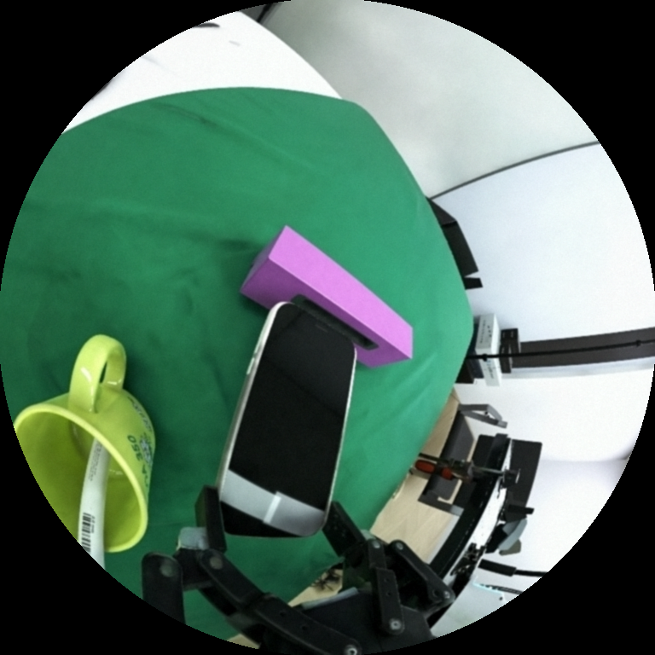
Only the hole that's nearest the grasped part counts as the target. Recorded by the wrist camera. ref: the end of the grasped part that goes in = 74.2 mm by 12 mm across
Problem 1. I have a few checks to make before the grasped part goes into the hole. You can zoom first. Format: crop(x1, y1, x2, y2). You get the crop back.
crop(120, 230, 510, 620)
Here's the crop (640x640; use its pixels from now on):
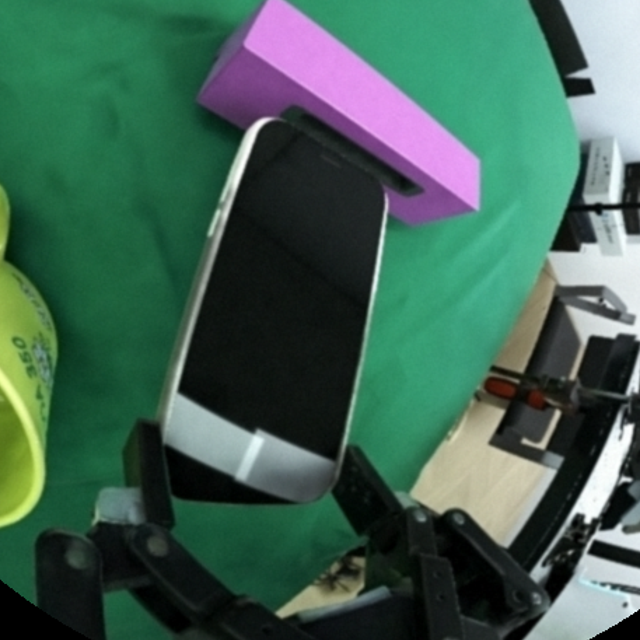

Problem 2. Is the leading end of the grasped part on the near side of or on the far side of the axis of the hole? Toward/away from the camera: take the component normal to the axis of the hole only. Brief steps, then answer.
Leading end at (326, 151), hole at (358, 157)
Gap along the axis ≈ 9.8 mm
Pushed straight in, it lands at (331, 133)
Its miss has a component of 17.3 px to the near side
Scale that way ≈ 1.14 px/mm
Offset = 17.3 / 1.14 = 15.2 mm
Final answer: Near side

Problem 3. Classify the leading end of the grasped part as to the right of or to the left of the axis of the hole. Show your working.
Leading end at (326, 151), hole at (358, 157)
Gap along the axis ≈ 9.8 mm
Pushed straight in, it lands at (331, 133)
Its miss has a component of 32.3 px left
Scale that way ≈ 2.1 px/mm
Offset = 32.3 / 2.1 = 15.4 mm
Final answer: Left

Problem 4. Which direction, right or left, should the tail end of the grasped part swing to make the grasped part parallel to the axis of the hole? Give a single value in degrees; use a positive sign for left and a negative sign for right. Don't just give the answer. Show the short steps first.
Leading end at (326, 151)
50 mm back along its center line: (299, 258)
If it were straight, that would be at (300, 258)
The difference has a component of 0.6 px left
At about 2.58 px/mm, that's 0.6 / 2.58 = 0.2 mm
Its tail end leans asin(0.2 / 50) = 0° that way
Final answer: 0

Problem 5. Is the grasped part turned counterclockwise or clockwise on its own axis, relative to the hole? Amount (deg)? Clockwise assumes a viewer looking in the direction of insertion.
1° counterclockwise

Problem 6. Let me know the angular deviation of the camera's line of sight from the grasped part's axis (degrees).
58

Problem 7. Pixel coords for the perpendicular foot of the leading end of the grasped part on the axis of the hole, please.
(355, 174)
